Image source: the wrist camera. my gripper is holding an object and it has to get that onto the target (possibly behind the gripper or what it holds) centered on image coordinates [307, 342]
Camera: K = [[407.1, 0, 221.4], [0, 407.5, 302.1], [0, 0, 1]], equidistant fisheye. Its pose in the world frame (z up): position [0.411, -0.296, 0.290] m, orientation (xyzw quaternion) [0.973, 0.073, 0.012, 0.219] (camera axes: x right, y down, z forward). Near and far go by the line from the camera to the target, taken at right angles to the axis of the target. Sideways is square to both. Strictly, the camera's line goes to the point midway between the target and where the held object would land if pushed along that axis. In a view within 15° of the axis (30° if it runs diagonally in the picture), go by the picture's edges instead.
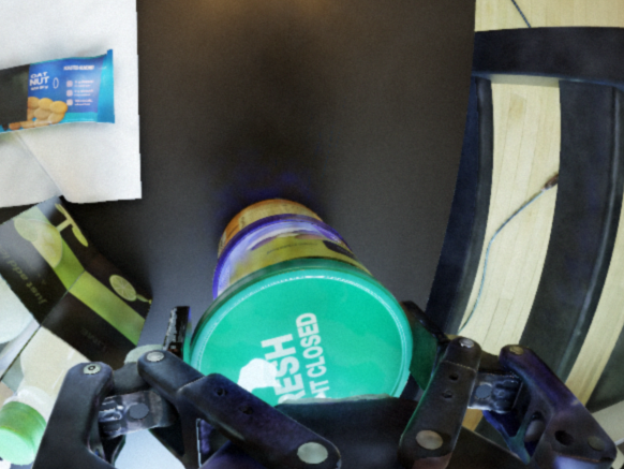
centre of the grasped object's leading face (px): [302, 366]
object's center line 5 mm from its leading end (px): [304, 374]
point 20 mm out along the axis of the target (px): [316, 367]
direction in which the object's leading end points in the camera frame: [0.00, -0.43, 0.90]
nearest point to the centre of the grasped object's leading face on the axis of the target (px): [319, 378]
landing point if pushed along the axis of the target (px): [292, 332]

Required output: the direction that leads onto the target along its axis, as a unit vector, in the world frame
[0.00, 0.00, -1.00]

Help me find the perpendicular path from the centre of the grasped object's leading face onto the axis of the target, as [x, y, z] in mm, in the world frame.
[8.4, -4.4, 0.0]

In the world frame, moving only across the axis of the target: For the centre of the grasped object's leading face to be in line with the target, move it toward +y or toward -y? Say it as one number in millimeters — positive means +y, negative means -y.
-4

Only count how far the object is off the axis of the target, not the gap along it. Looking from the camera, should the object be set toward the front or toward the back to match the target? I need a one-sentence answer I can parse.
It should be set toward the back.

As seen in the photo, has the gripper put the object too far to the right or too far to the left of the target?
It has put it too far to the left.

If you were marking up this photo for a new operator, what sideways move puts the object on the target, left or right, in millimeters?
Right, 5 mm
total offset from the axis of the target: 10 mm
